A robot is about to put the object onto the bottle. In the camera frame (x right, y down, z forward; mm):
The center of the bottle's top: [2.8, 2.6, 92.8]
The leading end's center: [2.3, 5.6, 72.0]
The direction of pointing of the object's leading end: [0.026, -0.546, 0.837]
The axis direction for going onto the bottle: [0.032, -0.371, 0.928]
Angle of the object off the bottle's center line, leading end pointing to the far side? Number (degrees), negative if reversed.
-11

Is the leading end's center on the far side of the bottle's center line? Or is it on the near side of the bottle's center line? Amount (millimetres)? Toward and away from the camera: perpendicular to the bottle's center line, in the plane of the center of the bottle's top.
Near side, 5 mm

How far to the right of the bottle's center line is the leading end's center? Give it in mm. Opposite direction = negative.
0
